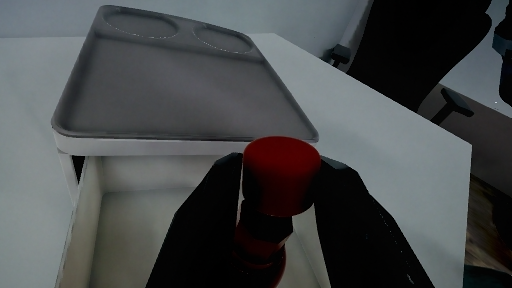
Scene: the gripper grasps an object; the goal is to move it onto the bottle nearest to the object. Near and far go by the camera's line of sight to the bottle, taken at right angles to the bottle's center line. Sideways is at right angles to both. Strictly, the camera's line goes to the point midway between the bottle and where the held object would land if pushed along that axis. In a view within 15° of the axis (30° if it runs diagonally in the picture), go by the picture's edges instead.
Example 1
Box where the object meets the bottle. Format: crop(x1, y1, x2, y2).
crop(180, 108, 360, 288)
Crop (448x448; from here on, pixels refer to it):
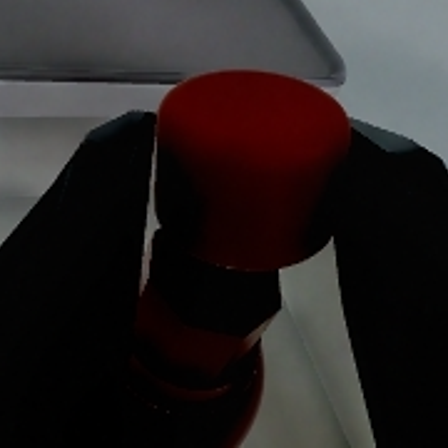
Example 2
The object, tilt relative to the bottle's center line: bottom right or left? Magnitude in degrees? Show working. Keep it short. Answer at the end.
Bottom at (244, 209)
20 mm back along its center line: (254, 104)
If it were straight, that would be at (289, 127)
The difference has a component of 42.5 px left
At about 6.58 px/mm, that's 42.5 / 6.58 = 6.5 mm
Its tail end leans asin(6.5 / 20) = 19° that way, so its bottom points right
Answer: Right, 19°
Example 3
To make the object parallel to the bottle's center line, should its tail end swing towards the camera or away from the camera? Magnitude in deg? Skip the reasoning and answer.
Towards, 7°
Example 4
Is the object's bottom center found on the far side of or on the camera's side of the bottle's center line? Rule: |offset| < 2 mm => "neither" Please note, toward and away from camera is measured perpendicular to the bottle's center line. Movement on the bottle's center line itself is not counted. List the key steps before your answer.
Bottom at (244, 209), bottle at (217, 267)
Gap along the axis ≈ 9.7 mm
Pushed straight on, it lands at (225, 242)
Its miss has a component of 26.1 px away from the camera
Scale that way ≈ 4.45 px/mm
Offset = 26.1 / 4.45 = 5.9 mm
Answer: Far side
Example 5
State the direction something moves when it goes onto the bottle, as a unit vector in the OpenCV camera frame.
[-0.29, 0.74, 0.61]
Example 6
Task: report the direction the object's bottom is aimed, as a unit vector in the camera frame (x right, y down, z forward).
[-0.04, 0.90, 0.43]
